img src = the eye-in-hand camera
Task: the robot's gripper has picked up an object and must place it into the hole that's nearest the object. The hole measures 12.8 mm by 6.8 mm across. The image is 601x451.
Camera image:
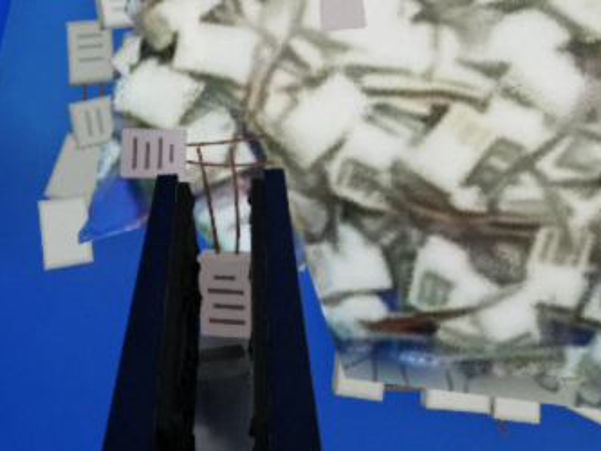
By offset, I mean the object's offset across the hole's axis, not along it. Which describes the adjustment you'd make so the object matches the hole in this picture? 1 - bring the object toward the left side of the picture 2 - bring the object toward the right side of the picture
1
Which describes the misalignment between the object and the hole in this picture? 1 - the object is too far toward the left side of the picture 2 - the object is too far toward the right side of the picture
2
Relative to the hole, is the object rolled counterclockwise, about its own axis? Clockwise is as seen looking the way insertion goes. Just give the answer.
no
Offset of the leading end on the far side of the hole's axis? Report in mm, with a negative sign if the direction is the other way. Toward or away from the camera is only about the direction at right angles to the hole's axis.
1.6
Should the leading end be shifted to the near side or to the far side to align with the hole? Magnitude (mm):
1.6 mm to the near side
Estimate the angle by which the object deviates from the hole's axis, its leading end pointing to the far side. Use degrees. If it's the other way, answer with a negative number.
10.0
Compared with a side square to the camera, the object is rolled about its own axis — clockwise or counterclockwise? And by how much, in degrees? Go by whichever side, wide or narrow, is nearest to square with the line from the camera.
16.6° clockwise
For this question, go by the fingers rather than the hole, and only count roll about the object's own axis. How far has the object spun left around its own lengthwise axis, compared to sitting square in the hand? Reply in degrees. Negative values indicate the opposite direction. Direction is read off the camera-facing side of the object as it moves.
13.0
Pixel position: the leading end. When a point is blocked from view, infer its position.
[231, 331]
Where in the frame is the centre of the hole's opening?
[209, 354]
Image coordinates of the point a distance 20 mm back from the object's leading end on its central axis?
[225, 225]
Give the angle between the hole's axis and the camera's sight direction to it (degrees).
71.2
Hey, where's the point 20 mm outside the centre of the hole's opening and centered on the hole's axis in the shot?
[202, 240]
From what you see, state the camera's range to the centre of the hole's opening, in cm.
20.2 cm
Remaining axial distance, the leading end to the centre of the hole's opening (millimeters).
3.1 mm
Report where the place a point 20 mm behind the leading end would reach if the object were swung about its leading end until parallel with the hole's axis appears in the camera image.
[224, 219]
